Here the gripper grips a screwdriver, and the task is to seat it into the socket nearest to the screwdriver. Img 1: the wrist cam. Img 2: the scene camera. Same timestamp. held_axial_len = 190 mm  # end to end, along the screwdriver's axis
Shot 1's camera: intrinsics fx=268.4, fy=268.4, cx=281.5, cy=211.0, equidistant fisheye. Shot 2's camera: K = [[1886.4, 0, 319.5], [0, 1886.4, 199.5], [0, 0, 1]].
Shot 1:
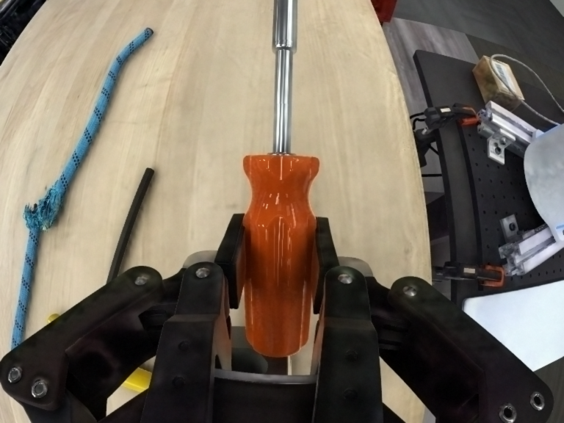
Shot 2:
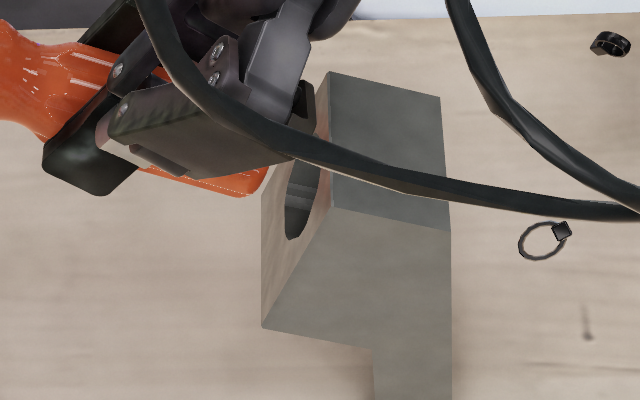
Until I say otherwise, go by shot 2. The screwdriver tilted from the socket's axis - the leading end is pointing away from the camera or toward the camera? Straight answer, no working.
Toward
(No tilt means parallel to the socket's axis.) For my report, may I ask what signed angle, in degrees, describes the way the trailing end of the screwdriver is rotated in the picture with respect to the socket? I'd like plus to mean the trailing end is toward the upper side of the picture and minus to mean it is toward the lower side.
+4°
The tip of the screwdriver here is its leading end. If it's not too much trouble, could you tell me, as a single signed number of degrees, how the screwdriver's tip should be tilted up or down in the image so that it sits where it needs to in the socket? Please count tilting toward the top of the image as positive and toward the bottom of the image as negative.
+4°
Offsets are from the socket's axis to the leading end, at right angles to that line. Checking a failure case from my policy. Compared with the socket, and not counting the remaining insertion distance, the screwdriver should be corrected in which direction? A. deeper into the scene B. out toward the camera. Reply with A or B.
B
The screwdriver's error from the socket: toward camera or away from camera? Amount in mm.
Away from camera, 21.4 mm.
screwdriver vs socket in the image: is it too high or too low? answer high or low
high
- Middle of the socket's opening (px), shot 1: (235, 366)
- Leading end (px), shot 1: (277, 341)
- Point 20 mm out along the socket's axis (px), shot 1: (228, 332)
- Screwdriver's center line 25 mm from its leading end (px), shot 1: (278, 297)
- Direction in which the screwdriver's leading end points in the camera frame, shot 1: [-0.02, 0.98, 0.19]
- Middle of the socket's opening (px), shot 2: (302, 186)
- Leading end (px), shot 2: (265, 152)
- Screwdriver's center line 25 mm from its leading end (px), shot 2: (182, 128)
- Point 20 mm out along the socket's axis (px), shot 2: (232, 171)
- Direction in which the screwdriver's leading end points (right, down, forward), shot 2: [0.93, 0.27, 0.24]
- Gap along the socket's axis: 6.6 mm
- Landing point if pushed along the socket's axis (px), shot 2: (287, 157)
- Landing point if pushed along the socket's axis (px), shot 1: (277, 352)
